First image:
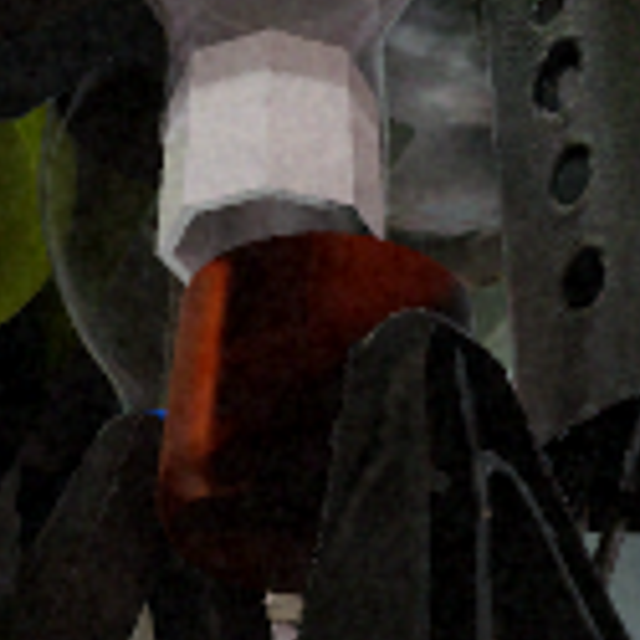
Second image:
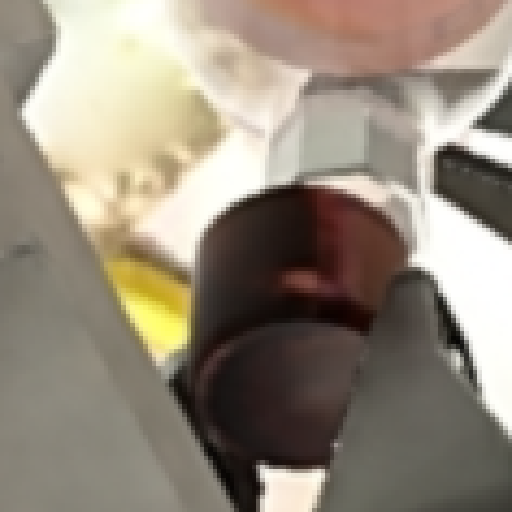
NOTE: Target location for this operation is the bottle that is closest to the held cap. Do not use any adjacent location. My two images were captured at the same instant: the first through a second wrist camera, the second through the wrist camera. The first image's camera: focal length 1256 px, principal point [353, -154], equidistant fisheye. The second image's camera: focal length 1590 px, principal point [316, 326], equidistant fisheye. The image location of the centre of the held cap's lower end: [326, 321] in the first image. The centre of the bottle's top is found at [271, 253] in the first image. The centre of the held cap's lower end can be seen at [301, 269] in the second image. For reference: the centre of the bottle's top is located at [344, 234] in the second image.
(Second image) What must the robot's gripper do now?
Swing the held cap's tail end 4° to the near side, pivoting on its leading end. Move the held cap 5 mm right. Then push it straight on.
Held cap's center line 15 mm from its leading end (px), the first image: [322, 459]
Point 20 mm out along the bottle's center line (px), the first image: [270, 434]
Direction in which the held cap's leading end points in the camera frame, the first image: [0.01, -0.56, 0.83]
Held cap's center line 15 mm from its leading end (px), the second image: [301, 350]
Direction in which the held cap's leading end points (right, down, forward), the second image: [0.00, -0.67, 0.74]
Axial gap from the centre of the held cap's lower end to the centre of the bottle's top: 8 mm
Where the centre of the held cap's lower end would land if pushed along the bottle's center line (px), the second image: [304, 231]
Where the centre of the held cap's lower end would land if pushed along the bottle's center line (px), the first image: [325, 248]

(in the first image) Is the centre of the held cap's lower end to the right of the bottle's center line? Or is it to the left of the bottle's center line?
Right

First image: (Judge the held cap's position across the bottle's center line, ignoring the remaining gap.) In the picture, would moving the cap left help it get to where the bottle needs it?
Yes
